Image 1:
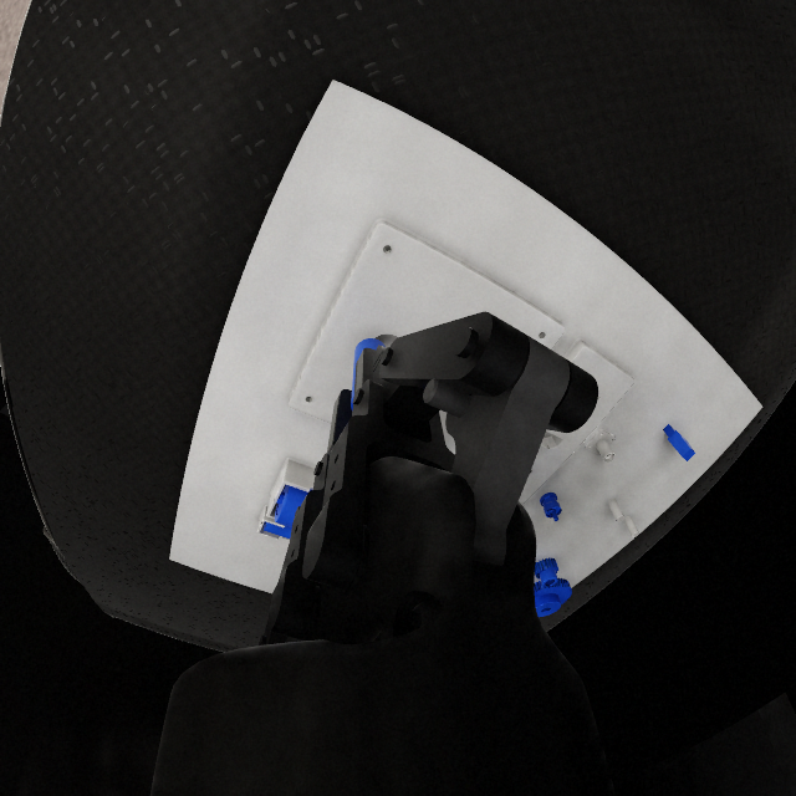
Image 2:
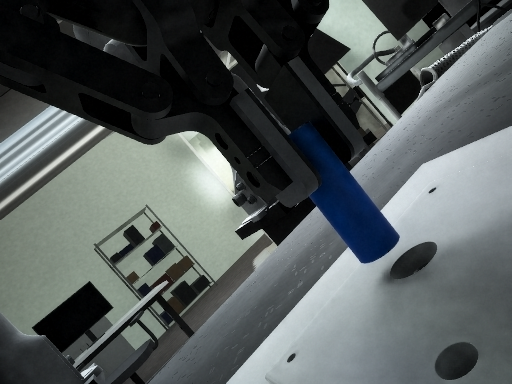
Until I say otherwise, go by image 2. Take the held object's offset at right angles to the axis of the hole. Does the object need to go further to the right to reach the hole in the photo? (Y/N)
Y
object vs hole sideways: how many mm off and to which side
5.7 mm, left
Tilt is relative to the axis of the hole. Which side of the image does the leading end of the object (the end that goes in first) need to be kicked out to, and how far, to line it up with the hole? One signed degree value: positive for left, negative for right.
-3°
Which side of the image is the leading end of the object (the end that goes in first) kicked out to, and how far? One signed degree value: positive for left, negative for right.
3°
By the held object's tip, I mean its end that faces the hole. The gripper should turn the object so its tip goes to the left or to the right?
So the tip goes to the right.
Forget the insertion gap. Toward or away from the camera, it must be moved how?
Toward the camera
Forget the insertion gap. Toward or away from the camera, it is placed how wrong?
Too far away from the camera
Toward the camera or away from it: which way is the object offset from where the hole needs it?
Away
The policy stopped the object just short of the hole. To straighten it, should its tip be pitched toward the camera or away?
Its tip should be pitched away from the camera.
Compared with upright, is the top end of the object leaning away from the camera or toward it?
away
